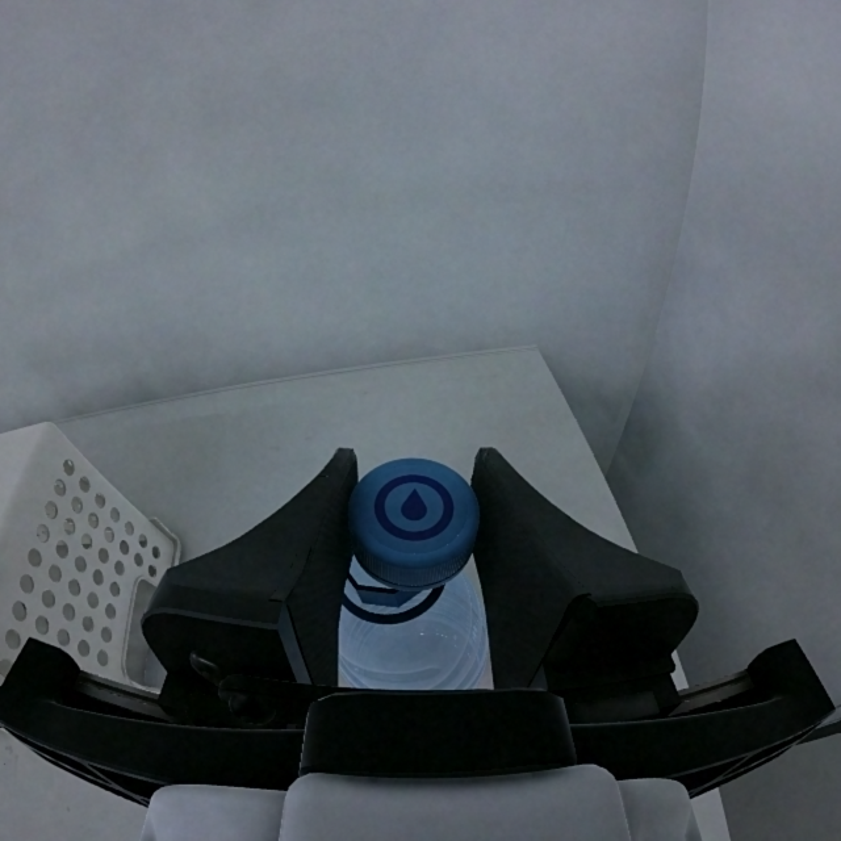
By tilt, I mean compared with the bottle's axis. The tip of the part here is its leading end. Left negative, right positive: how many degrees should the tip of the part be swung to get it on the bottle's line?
6°
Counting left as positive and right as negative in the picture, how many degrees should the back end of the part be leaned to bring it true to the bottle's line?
6°
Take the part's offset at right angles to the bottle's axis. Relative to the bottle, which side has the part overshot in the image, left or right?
Right
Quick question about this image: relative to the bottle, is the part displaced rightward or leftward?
It's displaced rightward.
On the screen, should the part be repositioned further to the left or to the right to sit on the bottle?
It should be repositioned further to the left.
